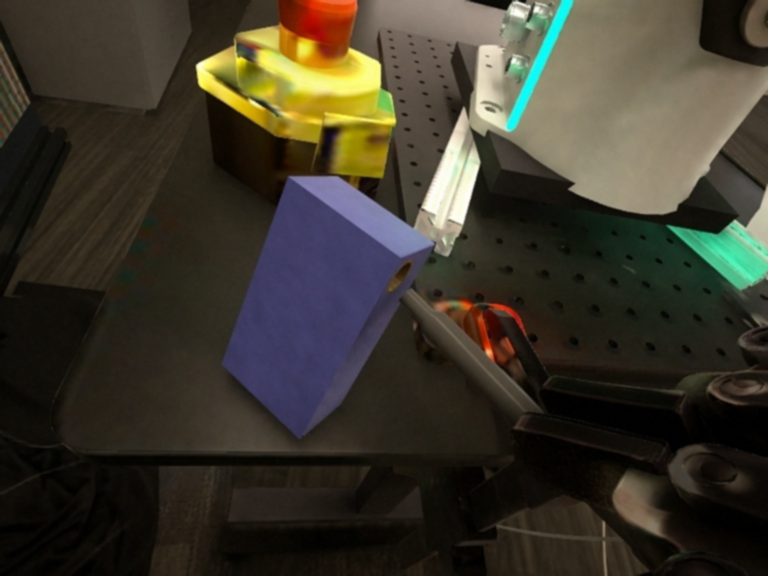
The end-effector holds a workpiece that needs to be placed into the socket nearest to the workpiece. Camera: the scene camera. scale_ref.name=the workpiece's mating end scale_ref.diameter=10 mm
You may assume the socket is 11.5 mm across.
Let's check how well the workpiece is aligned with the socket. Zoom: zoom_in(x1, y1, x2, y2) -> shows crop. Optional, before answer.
zoom_in(360, 230, 520, 390)
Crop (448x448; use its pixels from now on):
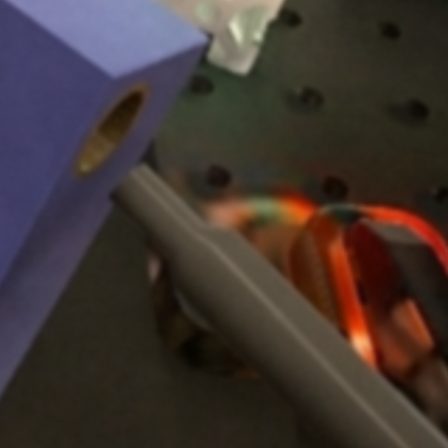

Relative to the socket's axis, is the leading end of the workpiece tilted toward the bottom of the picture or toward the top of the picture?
Up

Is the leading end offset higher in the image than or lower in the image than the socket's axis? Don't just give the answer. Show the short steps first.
Leading end at [127, 181], socket at [112, 131]
Gap along the axis ≈ 4.6 mm
Pushed straight in, it lands at [97, 158]
Its miss has a component of 31.0 px toward the bottom of the picture
Scale that way ≈ 8.44 px/mm
Offset = 31.0 / 8.44 = 3.7 mm
=> Lower
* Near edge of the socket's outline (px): [102, 122]
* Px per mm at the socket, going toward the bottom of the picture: 8.5
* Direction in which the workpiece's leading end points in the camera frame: [-0.67, -0.69, 0.26]
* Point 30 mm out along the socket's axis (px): [323, 287]
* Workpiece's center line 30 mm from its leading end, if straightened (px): [338, 339]
